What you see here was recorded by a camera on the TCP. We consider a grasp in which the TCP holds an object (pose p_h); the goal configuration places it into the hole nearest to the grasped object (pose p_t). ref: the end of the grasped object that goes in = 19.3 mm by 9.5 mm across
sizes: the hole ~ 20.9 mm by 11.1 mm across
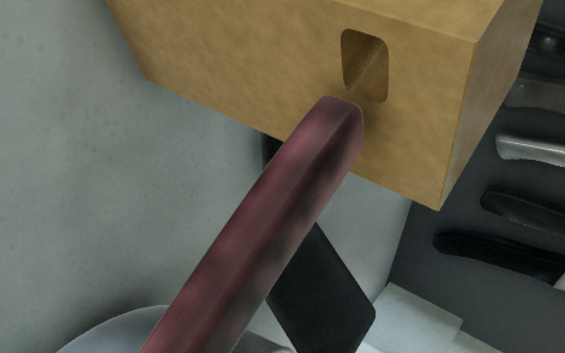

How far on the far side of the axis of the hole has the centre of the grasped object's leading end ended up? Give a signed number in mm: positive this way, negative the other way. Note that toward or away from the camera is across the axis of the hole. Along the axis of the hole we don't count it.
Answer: -3.3

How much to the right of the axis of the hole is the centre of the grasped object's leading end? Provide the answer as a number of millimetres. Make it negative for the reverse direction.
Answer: 2.7

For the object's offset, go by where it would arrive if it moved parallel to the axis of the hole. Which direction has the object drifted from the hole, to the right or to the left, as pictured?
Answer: It has drifted to the right.

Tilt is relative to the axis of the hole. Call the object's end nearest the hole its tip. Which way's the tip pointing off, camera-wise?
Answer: Toward the camera.

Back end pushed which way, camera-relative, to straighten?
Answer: Toward the camera.

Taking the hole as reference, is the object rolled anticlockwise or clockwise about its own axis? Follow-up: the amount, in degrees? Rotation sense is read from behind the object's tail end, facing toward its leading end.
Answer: 0°

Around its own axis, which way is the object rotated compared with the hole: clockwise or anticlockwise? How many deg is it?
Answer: 0°
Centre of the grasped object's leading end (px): (349, 112)
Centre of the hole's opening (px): (364, 68)
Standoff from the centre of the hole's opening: 12.7 mm
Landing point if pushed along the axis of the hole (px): (380, 67)
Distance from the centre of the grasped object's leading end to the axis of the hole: 4.2 mm
